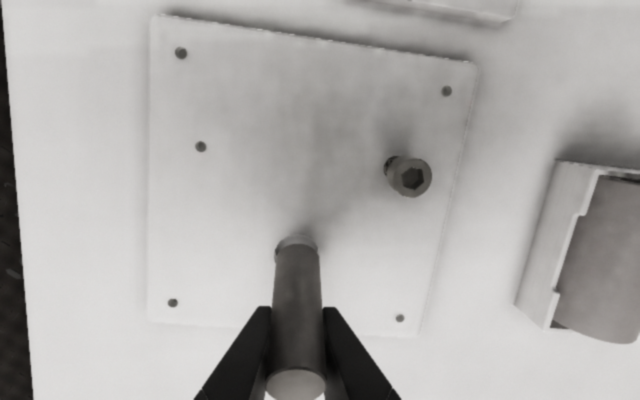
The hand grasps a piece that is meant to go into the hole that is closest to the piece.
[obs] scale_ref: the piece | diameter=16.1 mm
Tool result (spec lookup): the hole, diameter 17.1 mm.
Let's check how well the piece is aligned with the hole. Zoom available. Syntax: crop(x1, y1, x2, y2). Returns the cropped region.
crop(190, 170, 420, 400)
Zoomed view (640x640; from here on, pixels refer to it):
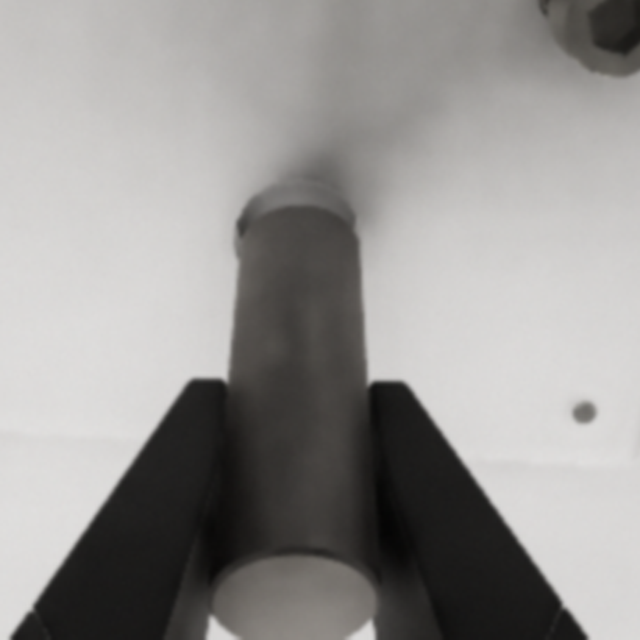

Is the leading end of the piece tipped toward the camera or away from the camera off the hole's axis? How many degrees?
toward, 17°

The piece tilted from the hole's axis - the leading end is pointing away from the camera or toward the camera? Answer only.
toward

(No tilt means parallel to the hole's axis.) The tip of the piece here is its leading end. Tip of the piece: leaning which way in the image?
Right

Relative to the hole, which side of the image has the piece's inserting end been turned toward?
Right
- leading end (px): (300, 249)
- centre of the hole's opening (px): (297, 239)
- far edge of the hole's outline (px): (301, 296)
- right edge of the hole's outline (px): (360, 234)
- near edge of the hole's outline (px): (294, 179)
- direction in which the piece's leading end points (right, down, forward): [-0.04, -0.52, 0.85]
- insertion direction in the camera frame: [-0.09, -0.26, 0.96]
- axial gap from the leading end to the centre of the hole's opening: 3.3 mm
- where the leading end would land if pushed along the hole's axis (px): (299, 239)
